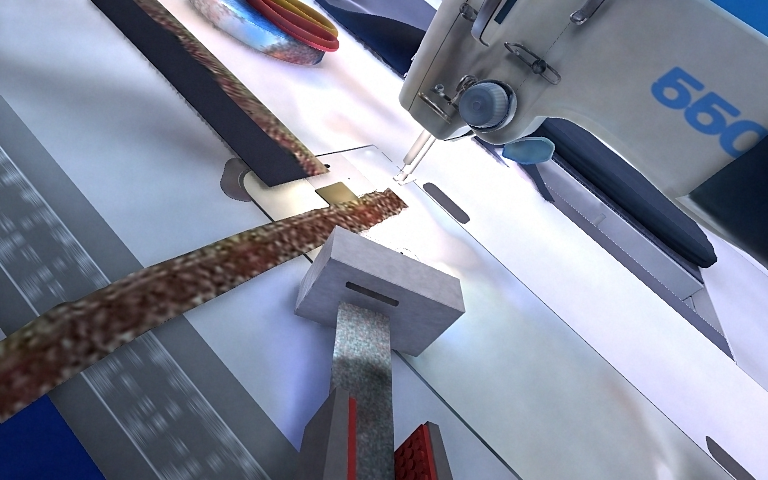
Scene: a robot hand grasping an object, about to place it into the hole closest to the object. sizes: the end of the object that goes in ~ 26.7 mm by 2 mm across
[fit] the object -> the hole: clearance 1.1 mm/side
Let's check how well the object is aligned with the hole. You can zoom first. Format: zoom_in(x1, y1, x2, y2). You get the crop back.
zoom_in(200, 190, 490, 480)
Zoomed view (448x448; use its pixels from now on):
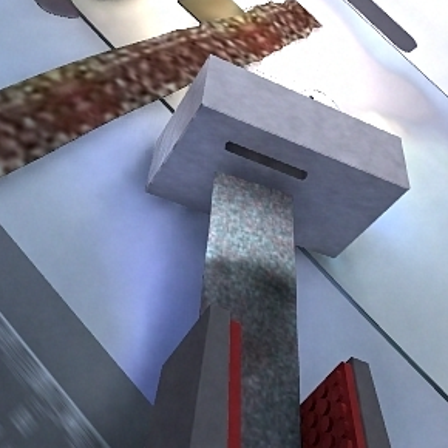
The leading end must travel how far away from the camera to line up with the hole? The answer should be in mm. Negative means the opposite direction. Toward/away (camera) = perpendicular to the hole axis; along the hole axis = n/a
-6
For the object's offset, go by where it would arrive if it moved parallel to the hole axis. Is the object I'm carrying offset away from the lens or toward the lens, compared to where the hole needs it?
It's offset away from the lens.
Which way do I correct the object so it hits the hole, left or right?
right
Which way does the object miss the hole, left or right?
left
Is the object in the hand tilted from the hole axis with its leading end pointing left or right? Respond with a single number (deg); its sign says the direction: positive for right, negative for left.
-1
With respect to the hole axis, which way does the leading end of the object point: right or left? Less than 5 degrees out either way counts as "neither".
neither
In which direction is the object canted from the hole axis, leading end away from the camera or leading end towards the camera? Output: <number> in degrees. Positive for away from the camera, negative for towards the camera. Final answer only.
3
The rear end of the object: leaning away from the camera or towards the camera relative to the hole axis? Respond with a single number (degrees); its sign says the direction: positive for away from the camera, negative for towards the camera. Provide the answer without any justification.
-3
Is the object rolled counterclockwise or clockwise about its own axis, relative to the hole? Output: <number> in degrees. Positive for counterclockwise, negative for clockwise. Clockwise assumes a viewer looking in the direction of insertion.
4
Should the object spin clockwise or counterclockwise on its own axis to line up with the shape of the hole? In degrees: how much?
Clockwise, 4 degrees
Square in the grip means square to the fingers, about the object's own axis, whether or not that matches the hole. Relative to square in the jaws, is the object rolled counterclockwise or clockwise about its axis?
Counterclockwise
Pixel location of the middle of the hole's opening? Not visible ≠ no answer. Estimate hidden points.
(266, 161)
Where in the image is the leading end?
(254, 183)
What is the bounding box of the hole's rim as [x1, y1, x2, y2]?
[224, 142, 307, 178]
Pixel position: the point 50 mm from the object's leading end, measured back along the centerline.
(248, 333)
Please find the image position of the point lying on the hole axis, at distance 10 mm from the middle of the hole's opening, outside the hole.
(265, 186)
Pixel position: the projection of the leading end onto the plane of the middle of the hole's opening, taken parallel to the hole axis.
(255, 172)
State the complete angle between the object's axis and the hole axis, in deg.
4 degrees
